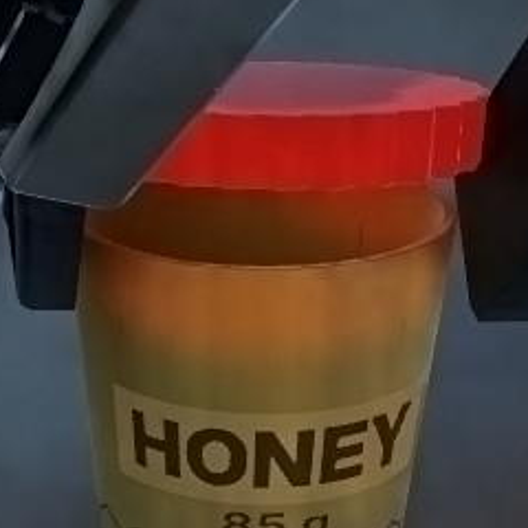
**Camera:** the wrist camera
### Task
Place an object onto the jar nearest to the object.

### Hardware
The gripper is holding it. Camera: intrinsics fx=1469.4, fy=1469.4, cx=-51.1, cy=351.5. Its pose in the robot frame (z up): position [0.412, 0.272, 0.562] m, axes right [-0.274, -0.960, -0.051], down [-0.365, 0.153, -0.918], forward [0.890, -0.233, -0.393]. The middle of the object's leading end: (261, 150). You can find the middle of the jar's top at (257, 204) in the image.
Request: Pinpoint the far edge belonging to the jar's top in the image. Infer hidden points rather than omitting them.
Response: (258, 151)
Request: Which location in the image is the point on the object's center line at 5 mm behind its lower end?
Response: (263, 108)
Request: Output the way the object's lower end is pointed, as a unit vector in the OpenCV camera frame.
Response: [0.01, 0.95, 0.30]
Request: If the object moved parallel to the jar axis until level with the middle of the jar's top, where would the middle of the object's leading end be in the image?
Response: (259, 196)
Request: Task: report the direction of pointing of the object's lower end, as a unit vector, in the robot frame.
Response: [-0.08, 0.07, -0.99]
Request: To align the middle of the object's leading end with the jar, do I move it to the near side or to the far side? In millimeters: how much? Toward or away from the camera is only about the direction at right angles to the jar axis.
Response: near side, 2.9 mm
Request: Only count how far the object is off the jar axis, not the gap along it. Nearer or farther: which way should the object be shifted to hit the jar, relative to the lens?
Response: Nearer
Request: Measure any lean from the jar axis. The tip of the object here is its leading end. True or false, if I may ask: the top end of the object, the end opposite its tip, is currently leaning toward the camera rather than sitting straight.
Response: False
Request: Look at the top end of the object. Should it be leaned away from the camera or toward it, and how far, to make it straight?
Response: Toward the camera, 6 degrees
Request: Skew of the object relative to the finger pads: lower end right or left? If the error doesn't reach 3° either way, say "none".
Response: none
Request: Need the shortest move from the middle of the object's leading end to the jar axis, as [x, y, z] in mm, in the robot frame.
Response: [-2.4, 1.6, 0.0]
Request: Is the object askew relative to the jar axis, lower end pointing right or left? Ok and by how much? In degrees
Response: left, 1°
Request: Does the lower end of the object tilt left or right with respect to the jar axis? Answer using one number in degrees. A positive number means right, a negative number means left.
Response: -1
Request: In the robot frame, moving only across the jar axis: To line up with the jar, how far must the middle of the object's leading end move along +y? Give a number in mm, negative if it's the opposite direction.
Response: +1.6
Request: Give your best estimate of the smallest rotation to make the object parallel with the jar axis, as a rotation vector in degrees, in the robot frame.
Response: [-4, -5, 0]
